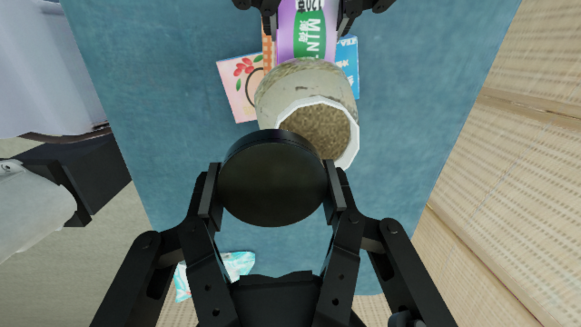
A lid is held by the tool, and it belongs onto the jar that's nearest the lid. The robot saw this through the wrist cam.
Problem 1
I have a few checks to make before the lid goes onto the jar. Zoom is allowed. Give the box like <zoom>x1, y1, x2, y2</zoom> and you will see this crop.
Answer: <zoom>160, 67, 420, 327</zoom>
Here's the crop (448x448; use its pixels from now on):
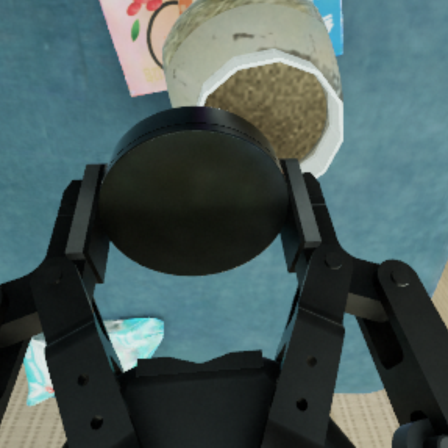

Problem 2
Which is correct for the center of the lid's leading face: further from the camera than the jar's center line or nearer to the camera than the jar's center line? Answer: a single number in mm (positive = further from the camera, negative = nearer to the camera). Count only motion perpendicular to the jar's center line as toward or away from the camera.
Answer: +13

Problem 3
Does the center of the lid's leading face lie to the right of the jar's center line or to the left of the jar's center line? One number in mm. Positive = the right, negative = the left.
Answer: -30

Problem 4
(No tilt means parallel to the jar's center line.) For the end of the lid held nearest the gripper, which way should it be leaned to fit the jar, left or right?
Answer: left

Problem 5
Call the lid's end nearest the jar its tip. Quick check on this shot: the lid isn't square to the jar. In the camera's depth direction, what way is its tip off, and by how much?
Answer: Toward the camera, 4.1°

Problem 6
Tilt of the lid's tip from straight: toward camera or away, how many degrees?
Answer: Toward, 4.1°
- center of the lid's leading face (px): (195, 184)
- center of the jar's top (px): (268, 136)
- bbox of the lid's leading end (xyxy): [106, 105, 279, 245]
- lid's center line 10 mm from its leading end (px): (195, 201)
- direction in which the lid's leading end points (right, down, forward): [-0.09, -0.55, 0.83]
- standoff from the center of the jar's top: 7 mm
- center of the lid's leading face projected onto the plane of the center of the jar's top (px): (195, 174)
